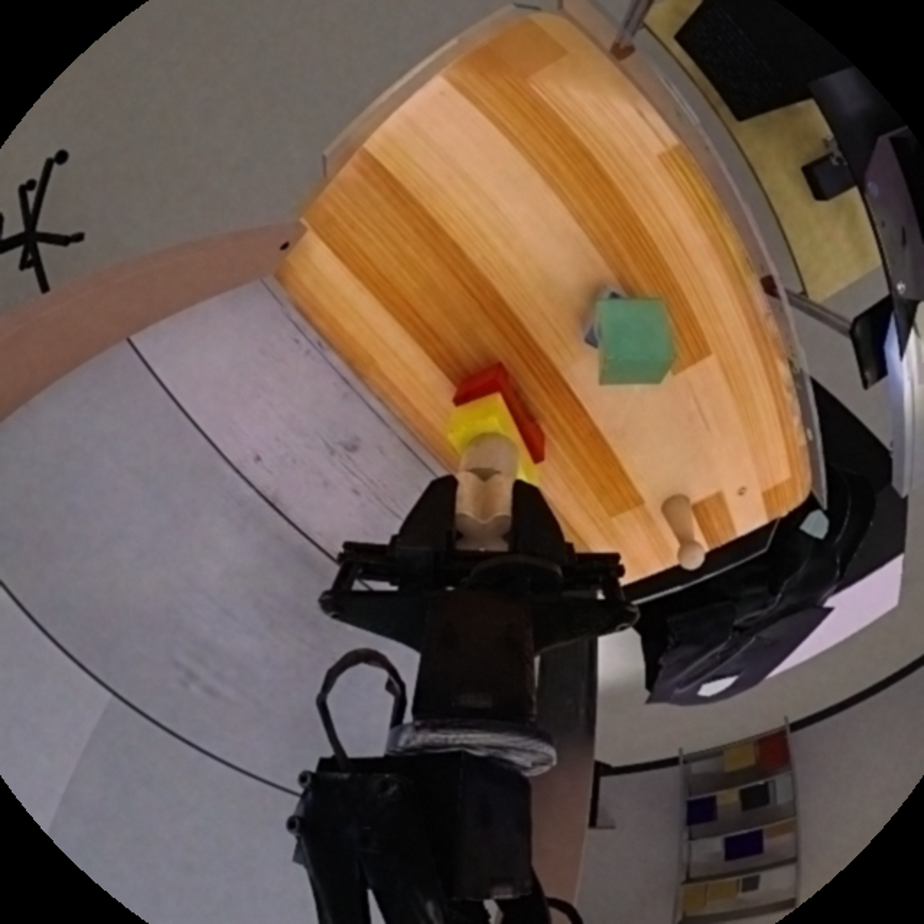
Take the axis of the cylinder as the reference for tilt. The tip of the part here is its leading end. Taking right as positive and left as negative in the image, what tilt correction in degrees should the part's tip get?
7°

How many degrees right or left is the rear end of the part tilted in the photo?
7° right.

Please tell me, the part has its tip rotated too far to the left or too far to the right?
Too far to the left.

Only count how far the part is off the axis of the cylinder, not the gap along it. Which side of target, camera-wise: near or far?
Near.
